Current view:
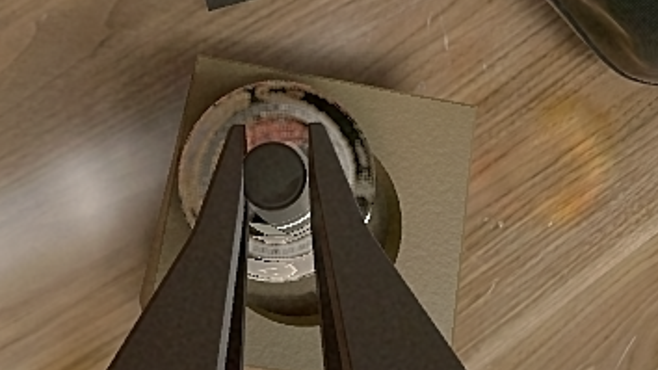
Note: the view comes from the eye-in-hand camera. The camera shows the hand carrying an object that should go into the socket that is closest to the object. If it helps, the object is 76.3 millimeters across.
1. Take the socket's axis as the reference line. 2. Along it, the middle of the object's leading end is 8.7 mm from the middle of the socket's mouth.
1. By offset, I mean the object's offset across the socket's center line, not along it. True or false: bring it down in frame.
True
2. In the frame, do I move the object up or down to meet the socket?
down
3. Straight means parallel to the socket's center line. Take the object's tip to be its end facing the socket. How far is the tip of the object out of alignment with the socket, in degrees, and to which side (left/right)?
7 degrees, right
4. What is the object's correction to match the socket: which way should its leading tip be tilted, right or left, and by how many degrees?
Left, 7 degrees
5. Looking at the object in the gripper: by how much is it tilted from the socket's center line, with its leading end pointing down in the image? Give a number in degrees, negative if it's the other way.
-1
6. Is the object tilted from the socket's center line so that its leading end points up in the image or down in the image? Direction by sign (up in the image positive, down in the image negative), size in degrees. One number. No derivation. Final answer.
+1
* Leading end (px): (277, 178)
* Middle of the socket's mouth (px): (306, 222)
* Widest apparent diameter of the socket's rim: 203 px
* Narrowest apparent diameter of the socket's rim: 194 px
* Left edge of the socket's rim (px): (207, 222)
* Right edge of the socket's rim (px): (402, 221)
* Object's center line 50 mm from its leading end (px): (275, 178)
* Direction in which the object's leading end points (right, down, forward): [0.01, 0.19, 0.98]
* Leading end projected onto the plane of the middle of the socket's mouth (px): (274, 178)
